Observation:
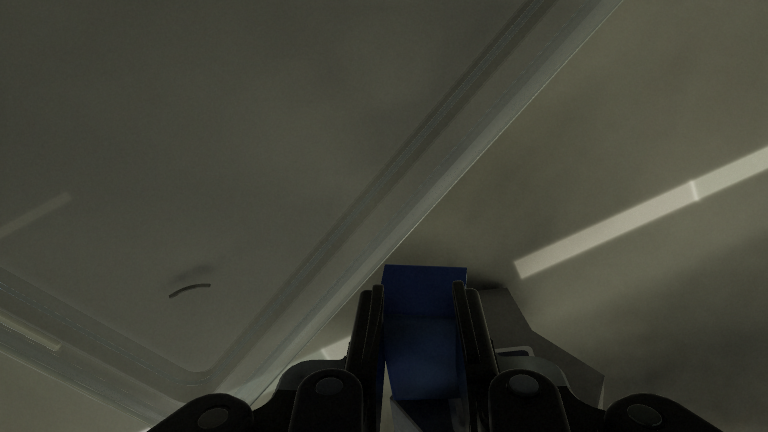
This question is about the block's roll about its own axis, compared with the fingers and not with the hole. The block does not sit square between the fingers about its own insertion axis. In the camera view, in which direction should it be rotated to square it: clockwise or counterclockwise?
Counterclockwise

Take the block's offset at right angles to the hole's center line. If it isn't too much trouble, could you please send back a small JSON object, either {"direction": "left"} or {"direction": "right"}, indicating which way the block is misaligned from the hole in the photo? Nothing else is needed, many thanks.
{"direction": "left"}

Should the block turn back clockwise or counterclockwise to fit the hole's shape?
counterclockwise

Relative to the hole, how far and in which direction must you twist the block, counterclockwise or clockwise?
Twist it 6° counterclockwise.

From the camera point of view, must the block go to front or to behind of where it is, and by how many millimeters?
To front, 3.6 mm

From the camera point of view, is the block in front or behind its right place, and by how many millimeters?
Behind, 3.6 mm

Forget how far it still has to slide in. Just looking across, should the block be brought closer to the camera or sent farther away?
closer
